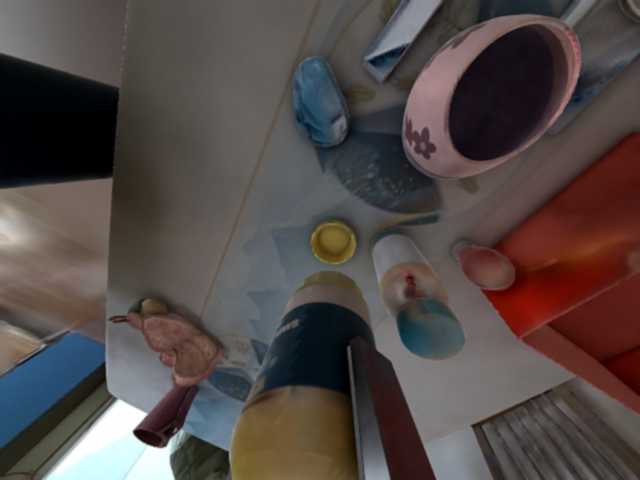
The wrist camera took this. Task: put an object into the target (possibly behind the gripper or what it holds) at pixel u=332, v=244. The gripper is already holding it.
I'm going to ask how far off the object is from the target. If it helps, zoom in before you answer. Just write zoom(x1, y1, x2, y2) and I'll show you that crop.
zoom(190, 130, 540, 480)
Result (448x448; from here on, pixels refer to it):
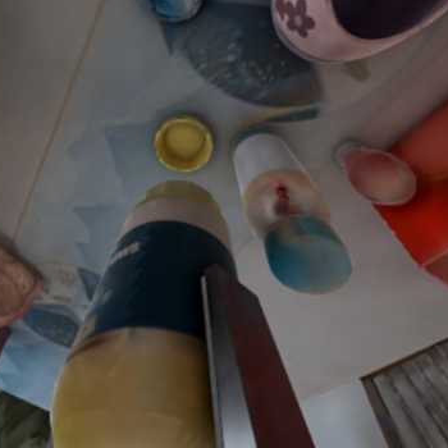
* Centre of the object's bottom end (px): (178, 215)
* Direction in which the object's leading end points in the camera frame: [0.12, -0.35, 0.93]
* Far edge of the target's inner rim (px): (179, 169)
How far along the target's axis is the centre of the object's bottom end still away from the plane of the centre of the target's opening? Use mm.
Unclear at this size: about 89 to 116 mm. A closer look would help.
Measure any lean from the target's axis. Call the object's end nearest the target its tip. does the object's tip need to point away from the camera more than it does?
no
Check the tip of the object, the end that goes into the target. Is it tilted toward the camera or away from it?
Away from it
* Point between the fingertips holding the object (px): (161, 318)
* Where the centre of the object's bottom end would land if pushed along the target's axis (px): (188, 147)
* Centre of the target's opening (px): (182, 146)
